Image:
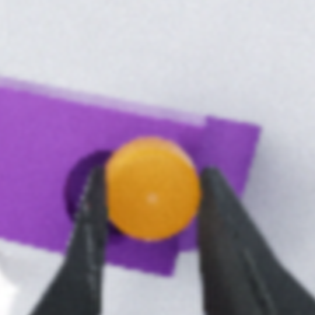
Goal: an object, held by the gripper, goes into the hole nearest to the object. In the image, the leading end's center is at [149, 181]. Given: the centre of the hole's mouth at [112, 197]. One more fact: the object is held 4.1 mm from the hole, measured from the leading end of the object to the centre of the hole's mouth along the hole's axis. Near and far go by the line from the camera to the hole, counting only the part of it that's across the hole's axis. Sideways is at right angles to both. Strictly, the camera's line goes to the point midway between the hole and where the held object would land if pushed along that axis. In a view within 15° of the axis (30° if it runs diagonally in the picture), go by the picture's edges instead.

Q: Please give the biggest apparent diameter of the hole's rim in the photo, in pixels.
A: 100

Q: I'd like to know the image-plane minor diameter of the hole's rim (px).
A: 94

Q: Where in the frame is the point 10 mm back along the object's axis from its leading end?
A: [152, 196]

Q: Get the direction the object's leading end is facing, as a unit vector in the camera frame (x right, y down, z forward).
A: [0.01, -0.12, 0.99]

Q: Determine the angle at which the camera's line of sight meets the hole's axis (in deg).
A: 18

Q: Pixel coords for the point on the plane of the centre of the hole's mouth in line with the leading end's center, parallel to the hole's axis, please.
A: [151, 177]

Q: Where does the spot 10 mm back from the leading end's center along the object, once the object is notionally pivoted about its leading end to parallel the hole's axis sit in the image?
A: [145, 192]

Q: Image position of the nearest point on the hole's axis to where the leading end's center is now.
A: [109, 202]

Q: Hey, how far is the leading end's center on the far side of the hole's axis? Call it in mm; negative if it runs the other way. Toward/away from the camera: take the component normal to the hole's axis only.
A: -8.8

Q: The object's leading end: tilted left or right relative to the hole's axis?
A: Left

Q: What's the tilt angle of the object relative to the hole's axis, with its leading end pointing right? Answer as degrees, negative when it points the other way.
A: -10
